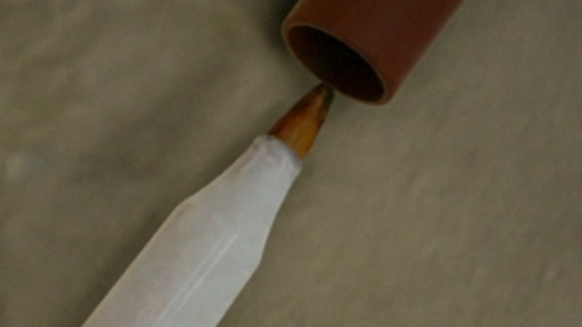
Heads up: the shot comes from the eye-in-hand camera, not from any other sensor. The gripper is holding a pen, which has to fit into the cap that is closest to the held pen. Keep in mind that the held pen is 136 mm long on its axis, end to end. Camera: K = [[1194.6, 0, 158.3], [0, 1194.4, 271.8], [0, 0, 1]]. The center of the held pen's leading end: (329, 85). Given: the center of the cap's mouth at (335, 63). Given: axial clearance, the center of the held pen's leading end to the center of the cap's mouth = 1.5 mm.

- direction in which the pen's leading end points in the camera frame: [0.59, -0.78, 0.23]
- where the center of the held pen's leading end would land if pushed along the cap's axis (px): (340, 71)
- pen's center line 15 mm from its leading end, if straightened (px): (223, 230)

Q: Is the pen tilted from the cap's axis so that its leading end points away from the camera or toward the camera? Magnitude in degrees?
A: 5.0 degrees away

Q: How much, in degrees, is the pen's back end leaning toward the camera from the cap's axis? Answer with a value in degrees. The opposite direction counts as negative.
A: 5.0

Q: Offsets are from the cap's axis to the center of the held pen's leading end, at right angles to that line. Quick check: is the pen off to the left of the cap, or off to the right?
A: It's off to the right.

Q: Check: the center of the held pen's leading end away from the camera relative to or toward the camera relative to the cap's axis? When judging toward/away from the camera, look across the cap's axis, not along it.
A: away
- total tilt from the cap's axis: 5.0 degrees
